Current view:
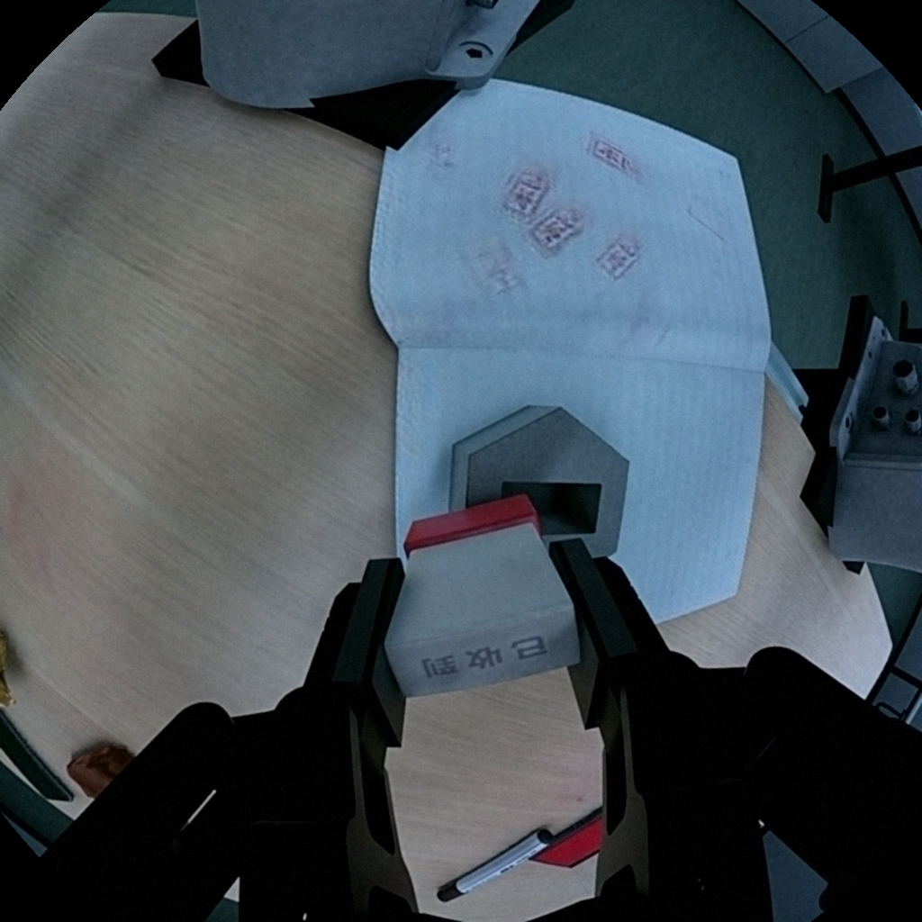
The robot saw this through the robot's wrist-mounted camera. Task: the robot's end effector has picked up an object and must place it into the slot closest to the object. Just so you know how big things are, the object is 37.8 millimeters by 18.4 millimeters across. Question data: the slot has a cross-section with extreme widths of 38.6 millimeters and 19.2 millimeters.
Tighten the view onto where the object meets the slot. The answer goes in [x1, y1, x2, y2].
[310, 320, 780, 790]
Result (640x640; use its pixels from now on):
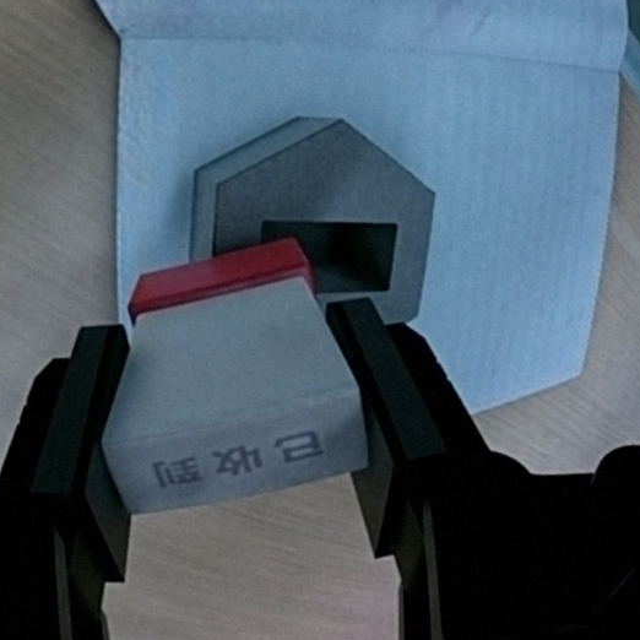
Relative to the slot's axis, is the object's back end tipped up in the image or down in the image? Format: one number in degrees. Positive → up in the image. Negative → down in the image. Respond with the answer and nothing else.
-1.3
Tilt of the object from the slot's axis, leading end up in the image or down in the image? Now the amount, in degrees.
Up, 1.3°
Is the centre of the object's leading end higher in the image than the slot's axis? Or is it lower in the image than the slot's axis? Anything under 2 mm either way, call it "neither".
Lower
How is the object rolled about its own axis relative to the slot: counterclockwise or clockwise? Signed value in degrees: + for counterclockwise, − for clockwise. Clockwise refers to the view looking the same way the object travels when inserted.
18.2
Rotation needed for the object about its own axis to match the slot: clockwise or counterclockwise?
Clockwise
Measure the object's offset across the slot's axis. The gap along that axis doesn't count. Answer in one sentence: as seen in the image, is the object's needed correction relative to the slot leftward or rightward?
Its needed correction is rightward.
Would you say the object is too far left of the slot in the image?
Yes
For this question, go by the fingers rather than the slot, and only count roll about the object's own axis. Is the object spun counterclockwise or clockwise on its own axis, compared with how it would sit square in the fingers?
Counterclockwise
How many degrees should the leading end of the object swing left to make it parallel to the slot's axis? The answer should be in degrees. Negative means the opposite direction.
11.0
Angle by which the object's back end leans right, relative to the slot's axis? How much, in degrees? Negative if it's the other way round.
-11.0
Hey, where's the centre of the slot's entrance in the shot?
(329, 258)
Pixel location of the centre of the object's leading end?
(224, 291)
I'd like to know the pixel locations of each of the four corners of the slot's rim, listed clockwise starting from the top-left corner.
(262, 220), (398, 223), (388, 291), (255, 294)
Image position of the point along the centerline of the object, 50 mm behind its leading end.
(233, 402)
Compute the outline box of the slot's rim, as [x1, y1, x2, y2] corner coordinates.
[255, 220, 398, 294]
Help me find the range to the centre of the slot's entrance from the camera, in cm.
14.2 cm
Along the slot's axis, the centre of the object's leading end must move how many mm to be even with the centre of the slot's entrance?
5 mm
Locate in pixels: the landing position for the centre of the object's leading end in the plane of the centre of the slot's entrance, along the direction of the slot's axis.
(220, 284)
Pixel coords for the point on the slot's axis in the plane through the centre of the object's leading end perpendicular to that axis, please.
(337, 263)
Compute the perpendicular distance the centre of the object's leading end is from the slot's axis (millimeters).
29 mm
